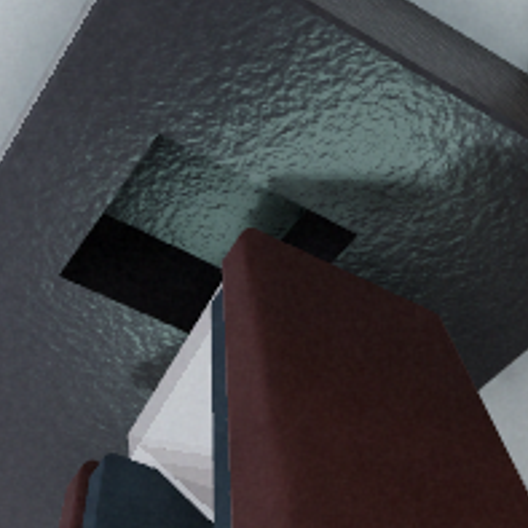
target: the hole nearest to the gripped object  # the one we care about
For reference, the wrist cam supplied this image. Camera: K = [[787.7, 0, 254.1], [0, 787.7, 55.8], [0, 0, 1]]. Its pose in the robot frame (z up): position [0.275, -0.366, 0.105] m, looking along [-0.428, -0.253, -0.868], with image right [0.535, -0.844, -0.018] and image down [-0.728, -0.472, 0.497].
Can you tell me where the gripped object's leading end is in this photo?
(272, 379)
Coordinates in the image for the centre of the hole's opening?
(204, 255)
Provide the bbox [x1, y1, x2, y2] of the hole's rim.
[58, 133, 358, 357]
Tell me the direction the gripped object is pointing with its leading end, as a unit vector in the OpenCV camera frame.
[-0.22, -0.45, 0.86]
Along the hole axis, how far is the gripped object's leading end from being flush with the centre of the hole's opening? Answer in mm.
7.1 mm
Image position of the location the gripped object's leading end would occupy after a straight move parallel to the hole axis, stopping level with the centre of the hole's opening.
(272, 323)
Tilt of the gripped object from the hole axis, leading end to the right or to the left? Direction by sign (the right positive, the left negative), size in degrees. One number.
-14
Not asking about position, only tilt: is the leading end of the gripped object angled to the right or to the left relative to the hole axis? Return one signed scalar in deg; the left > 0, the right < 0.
14
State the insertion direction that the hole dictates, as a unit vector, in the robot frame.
[0.00, 0.00, -1.00]
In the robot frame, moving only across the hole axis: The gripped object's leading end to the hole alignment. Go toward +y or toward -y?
+y
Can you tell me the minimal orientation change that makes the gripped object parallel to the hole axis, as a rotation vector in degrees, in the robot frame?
[-11, -9, 0]
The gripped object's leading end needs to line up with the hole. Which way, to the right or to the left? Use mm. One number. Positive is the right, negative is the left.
-7.4
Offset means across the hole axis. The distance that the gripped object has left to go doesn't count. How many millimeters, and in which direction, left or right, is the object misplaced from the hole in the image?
7.4 mm, right
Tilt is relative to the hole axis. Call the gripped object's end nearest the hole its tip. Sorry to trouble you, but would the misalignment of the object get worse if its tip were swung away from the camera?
Yes
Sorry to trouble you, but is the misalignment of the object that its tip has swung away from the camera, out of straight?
Yes
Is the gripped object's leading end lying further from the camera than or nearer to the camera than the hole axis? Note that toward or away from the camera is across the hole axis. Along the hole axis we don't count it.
Further
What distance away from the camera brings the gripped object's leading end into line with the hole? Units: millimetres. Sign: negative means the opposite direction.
-9.5
